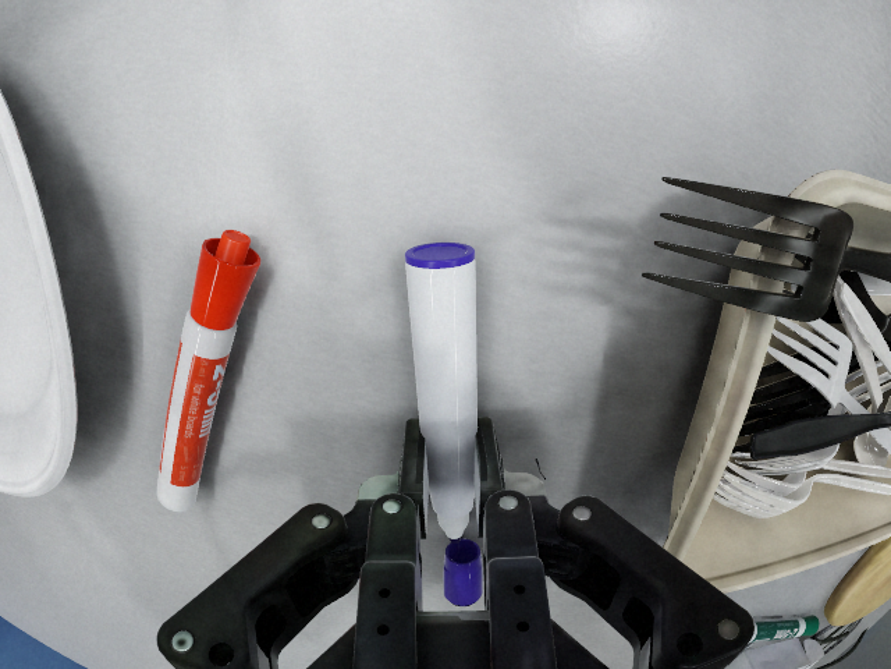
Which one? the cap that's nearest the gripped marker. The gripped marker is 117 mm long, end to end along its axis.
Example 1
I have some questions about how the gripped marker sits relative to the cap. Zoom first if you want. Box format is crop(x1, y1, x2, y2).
crop(390, 450, 530, 590)
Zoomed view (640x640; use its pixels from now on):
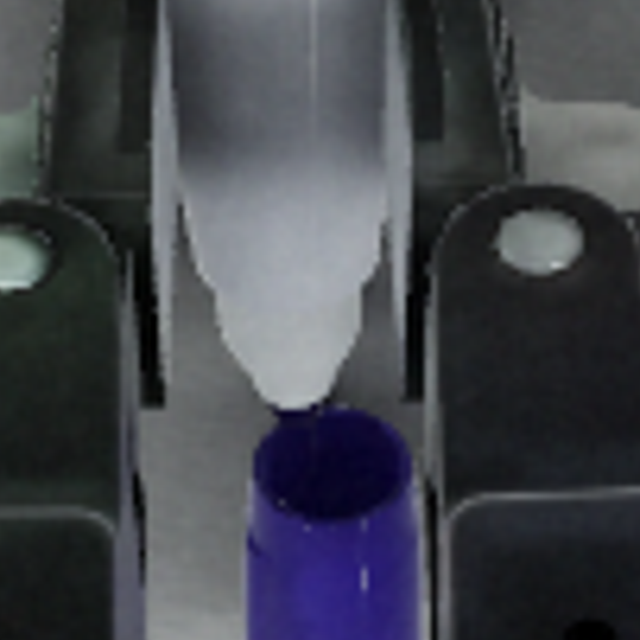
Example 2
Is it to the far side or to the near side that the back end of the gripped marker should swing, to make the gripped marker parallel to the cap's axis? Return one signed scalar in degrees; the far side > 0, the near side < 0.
1.3
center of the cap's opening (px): (332, 464)
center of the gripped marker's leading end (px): (300, 420)
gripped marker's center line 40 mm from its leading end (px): (284, 93)
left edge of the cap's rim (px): (263, 465)
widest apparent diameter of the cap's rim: 138 px
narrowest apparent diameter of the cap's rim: 105 px
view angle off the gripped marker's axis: 38.4°
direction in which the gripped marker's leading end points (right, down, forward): [0.05, 0.90, 0.44]
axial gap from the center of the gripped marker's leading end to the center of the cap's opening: 6.9 mm
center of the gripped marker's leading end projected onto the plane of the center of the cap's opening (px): (301, 467)
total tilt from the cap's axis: 1.6°
